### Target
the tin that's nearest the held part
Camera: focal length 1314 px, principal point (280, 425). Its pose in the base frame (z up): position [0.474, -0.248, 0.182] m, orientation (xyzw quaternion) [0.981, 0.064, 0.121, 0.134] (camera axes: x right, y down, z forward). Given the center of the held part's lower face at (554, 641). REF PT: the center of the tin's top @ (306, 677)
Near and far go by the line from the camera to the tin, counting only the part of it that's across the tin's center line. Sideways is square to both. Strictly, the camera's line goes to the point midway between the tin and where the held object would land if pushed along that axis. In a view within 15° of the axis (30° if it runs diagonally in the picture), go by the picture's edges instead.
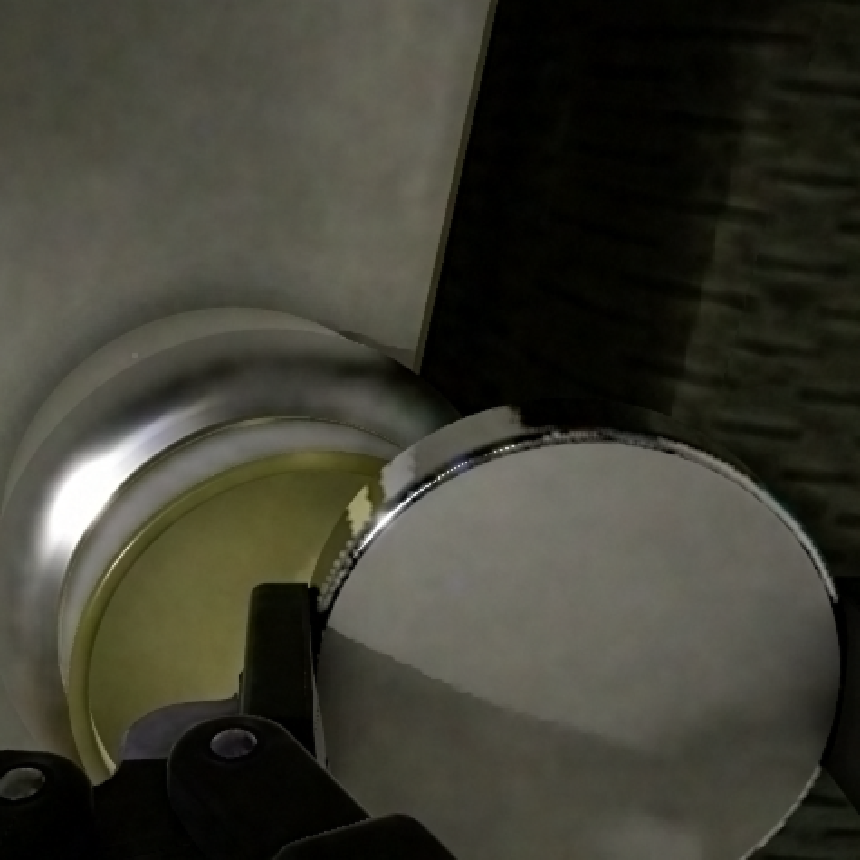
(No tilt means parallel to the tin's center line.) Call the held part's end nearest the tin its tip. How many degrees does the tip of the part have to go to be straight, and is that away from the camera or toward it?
8°, toward the camera

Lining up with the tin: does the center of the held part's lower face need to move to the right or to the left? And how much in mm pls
left, 28.3 mm

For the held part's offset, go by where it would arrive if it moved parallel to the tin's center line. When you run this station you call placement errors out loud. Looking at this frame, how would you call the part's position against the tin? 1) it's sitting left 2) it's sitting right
2

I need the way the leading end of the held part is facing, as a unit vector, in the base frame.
[0.24, 0.03, -0.97]

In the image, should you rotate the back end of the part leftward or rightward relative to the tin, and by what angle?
Rightward, 11°

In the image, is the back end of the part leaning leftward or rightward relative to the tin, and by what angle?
Leftward, 11°

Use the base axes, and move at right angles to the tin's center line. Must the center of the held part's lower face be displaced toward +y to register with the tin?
no

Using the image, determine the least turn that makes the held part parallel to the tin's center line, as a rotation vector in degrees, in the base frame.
[-2, 14, 0]
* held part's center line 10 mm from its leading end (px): (570, 677)
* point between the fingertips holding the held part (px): (548, 630)
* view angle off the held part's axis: 27°
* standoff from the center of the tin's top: 9.5 mm
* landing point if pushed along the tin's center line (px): (524, 610)
